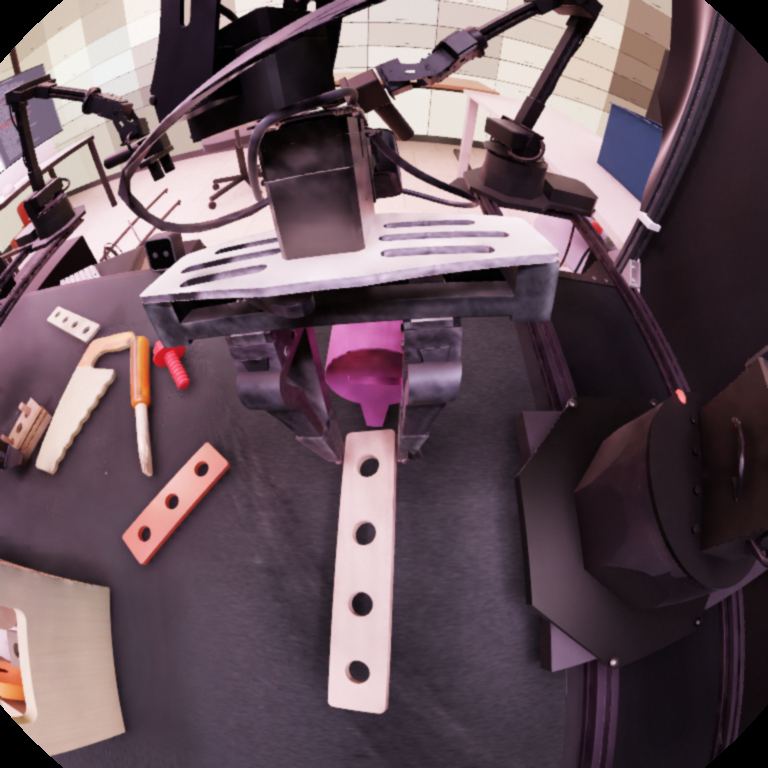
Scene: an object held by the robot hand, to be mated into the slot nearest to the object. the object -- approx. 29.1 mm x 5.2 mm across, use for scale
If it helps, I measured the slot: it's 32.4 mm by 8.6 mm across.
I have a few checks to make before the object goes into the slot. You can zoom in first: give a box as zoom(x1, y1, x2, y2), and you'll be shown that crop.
zoom(250, 330, 570, 650)
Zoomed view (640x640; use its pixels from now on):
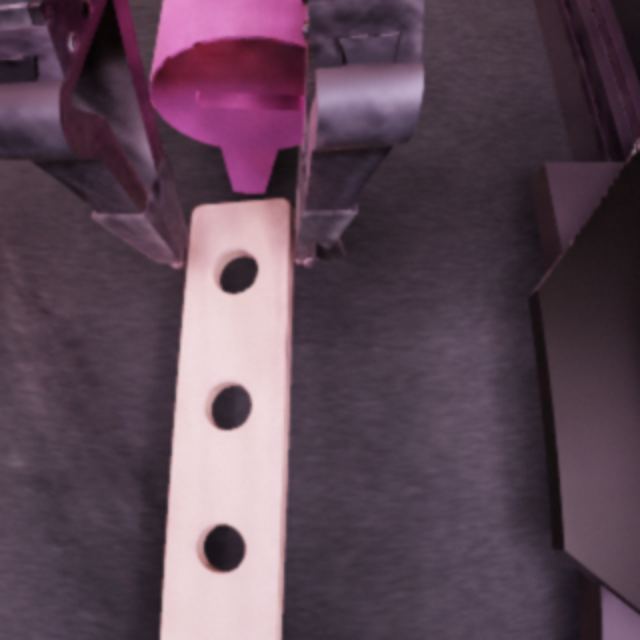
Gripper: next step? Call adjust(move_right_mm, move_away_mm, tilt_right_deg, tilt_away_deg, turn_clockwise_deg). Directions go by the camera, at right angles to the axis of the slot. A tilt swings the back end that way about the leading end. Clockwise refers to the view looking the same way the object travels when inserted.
adjust(0.2, -1.1, 0, 0, 18)
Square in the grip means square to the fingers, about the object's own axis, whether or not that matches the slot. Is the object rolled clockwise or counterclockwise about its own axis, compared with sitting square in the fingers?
Counterclockwise
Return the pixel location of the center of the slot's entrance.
[249, 101]
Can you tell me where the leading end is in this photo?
[243, 204]
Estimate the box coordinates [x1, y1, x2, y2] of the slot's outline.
[195, 91, 303, 111]
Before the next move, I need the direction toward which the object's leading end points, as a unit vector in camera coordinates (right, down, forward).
[0.04, -0.83, 0.56]
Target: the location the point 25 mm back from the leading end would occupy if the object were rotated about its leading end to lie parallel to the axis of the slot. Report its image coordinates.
[238, 288]
